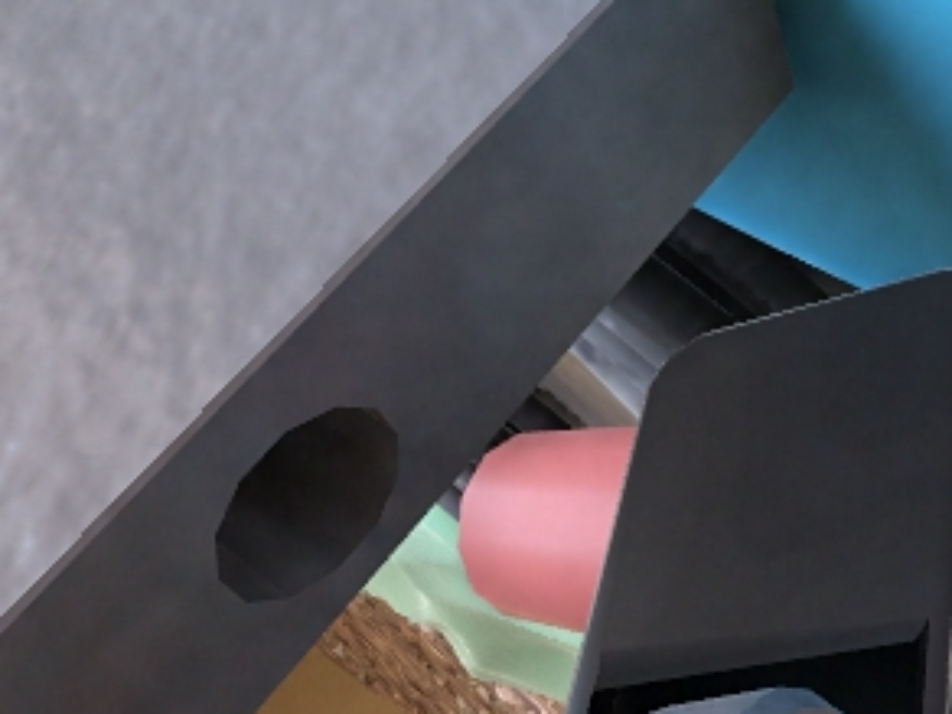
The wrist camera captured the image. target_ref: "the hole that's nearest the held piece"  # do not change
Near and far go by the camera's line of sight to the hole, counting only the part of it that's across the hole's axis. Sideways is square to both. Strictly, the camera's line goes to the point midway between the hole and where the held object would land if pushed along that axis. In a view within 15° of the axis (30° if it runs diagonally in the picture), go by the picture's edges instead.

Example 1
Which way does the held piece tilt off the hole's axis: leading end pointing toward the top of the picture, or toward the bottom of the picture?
down

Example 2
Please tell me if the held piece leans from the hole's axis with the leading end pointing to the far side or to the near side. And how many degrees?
22 deg to the far side

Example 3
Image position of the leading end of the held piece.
(508, 523)

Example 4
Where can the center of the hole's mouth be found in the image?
(312, 504)

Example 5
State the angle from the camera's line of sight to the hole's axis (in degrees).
53

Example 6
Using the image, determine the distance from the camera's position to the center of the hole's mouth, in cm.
10.6 cm

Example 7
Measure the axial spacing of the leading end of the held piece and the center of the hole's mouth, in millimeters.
13.2

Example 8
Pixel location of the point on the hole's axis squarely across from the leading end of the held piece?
(444, 603)

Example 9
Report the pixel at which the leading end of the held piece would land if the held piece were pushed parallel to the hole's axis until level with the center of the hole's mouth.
(375, 431)
